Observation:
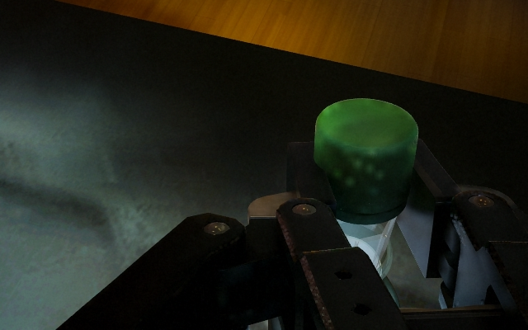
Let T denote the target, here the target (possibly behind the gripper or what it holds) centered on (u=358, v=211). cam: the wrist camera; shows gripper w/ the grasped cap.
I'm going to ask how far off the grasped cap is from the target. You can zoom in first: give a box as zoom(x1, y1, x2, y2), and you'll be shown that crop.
zoom(250, 80, 460, 290)
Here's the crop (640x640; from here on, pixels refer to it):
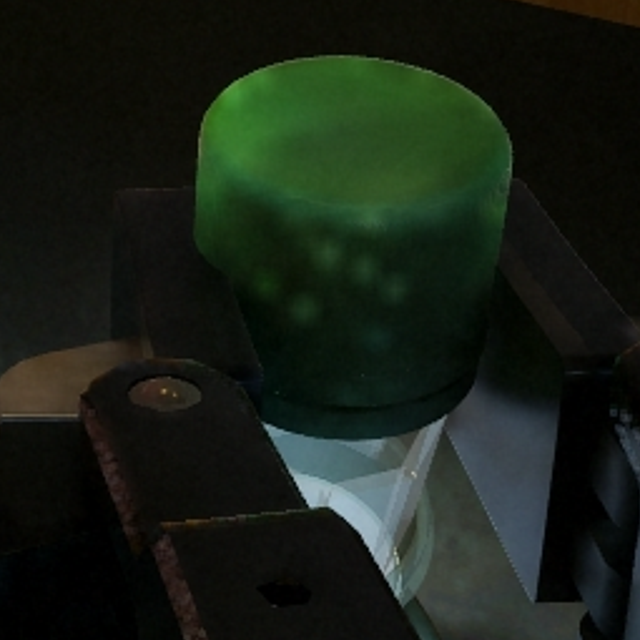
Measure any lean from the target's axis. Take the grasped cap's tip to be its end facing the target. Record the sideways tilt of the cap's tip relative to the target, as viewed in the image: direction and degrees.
Right, 6°
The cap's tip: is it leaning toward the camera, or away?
toward
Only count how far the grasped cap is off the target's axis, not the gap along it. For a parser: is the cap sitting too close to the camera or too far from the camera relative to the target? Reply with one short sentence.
It is too far from the camera.
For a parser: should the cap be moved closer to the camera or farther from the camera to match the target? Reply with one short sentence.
It should be moved closer to the camera.
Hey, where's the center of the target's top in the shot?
(330, 399)
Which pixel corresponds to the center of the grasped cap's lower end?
(333, 348)
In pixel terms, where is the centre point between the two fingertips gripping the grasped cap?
(309, 283)
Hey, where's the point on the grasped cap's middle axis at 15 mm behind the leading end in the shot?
(348, 207)
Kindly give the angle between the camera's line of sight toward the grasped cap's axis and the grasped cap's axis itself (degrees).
52
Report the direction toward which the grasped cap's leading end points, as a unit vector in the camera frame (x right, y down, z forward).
[0.01, 0.81, 0.59]
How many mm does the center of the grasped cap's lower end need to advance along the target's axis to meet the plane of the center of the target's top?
5.6 mm
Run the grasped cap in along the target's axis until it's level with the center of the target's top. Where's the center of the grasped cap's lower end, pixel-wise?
(325, 383)
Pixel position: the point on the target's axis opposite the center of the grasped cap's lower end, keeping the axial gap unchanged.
(338, 364)
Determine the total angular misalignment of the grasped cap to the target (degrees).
17
